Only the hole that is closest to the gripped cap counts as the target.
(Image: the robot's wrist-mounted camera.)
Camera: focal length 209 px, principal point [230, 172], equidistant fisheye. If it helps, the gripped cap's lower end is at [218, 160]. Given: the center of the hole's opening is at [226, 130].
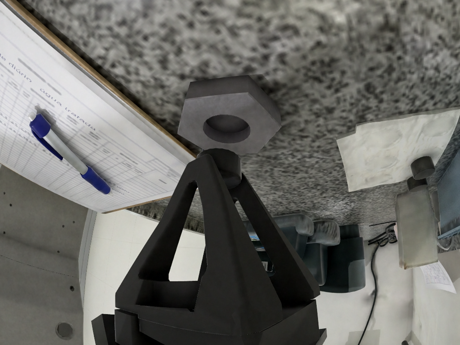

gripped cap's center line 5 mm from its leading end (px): [218, 167]
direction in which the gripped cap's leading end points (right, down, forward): [0.02, -0.87, 0.48]
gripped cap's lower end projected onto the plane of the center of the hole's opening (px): [221, 137]
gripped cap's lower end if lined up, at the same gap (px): [224, 153]

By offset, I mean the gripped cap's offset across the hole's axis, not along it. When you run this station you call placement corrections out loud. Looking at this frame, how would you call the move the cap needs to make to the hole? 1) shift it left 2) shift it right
2

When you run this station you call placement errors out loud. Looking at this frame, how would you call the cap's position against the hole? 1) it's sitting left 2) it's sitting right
1

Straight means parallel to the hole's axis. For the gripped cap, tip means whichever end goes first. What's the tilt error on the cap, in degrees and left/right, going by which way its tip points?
3° left

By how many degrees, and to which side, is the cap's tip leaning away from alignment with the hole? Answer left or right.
3 degrees, left

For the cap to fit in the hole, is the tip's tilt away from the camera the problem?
Yes

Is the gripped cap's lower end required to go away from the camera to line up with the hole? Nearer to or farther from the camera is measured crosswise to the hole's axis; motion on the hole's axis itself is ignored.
no

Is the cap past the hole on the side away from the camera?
Yes
